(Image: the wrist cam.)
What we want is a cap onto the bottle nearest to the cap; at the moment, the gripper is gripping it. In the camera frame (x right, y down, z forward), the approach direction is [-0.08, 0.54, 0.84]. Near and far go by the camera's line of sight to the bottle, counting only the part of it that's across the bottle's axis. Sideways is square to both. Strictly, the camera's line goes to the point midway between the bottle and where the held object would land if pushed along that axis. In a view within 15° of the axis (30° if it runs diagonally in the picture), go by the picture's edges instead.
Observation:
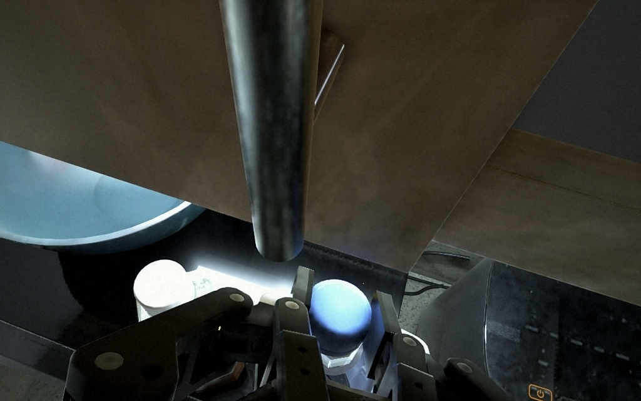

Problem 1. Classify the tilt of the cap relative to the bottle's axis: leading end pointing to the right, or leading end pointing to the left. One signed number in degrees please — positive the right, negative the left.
-2

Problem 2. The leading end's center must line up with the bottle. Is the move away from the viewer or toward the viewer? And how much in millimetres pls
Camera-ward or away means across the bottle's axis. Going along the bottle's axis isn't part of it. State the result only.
0 mm

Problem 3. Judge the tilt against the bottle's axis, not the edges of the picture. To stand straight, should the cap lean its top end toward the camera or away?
toward
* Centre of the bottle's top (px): [336, 333]
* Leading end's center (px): [332, 323]
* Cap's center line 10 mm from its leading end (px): [337, 311]
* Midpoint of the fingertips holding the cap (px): [338, 298]
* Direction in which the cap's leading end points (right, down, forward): [-0.23, 0.71, 0.67]
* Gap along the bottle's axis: 12 mm
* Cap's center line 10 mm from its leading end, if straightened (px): [334, 316]
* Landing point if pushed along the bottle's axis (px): [329, 330]
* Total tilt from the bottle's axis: 16°
